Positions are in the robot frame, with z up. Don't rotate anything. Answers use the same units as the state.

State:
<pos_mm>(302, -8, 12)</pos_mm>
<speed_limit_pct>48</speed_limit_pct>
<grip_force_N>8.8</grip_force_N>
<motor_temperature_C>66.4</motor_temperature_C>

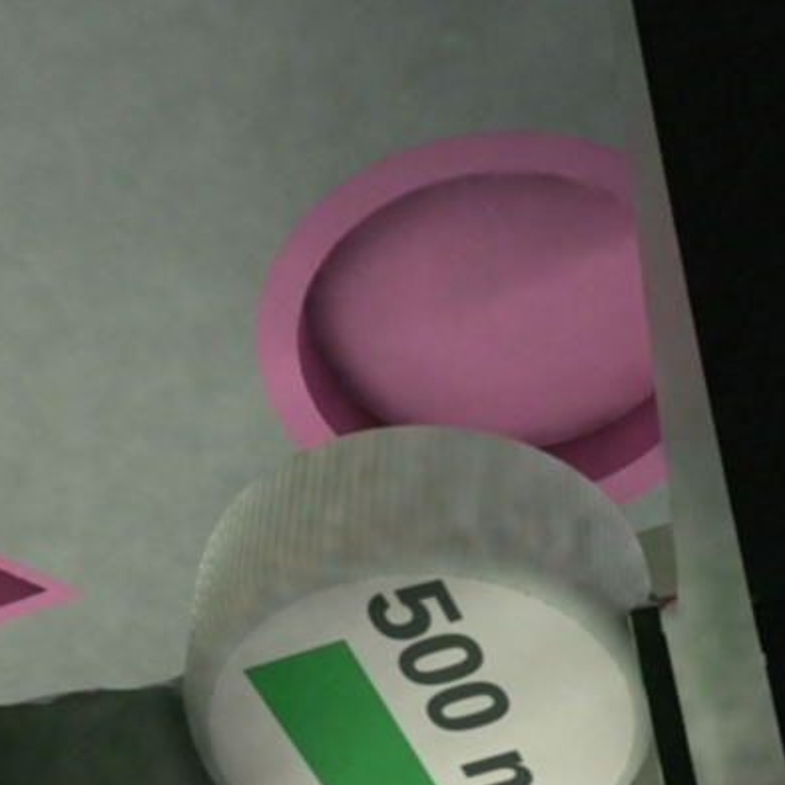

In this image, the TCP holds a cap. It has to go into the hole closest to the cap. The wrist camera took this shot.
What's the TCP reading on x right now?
302 mm
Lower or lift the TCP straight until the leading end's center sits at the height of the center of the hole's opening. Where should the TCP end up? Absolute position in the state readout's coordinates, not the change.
(302, -8, -24)
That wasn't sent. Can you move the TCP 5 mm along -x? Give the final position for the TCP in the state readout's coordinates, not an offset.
(297, -8, 12)
